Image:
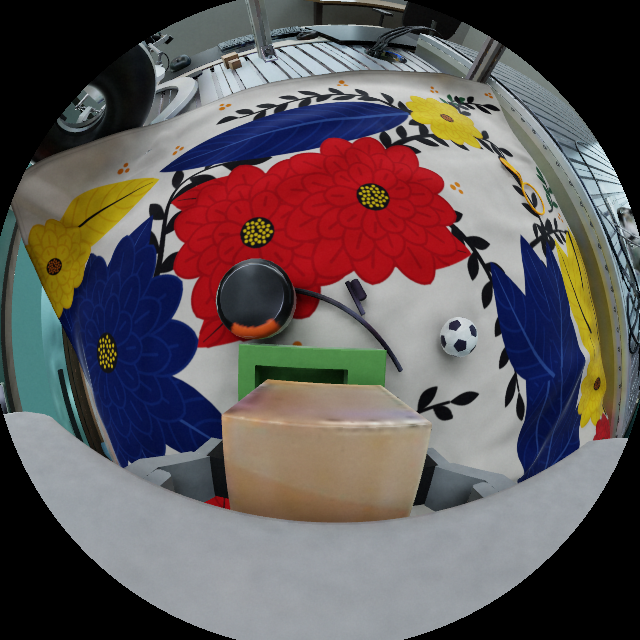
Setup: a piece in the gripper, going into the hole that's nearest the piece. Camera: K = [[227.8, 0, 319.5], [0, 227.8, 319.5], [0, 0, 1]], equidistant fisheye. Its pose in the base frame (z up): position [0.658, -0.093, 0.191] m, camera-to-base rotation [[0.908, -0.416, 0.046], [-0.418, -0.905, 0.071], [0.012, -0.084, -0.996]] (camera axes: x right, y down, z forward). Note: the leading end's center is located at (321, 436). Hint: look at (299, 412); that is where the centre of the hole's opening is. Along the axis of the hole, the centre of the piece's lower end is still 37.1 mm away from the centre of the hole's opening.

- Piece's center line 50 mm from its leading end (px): (322, 494)
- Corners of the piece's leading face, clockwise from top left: (267, 378), (381, 385), (368, 480), (266, 475)
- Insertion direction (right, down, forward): [-0.01, 0.08, 1.00]
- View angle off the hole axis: 19°
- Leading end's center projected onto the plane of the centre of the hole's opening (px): (320, 414)
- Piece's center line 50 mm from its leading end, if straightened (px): (323, 494)
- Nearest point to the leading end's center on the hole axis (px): (294, 434)
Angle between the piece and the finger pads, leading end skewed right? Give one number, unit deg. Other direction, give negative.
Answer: 0
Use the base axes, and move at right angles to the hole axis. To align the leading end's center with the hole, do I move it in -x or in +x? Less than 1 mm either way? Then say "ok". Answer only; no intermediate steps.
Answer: -x
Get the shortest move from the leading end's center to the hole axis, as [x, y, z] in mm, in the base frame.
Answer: [-12.3, 6.8, 0.0]
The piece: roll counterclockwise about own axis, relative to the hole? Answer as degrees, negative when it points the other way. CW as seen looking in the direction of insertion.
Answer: -1
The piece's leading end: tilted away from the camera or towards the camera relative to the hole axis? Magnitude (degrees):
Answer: 0°
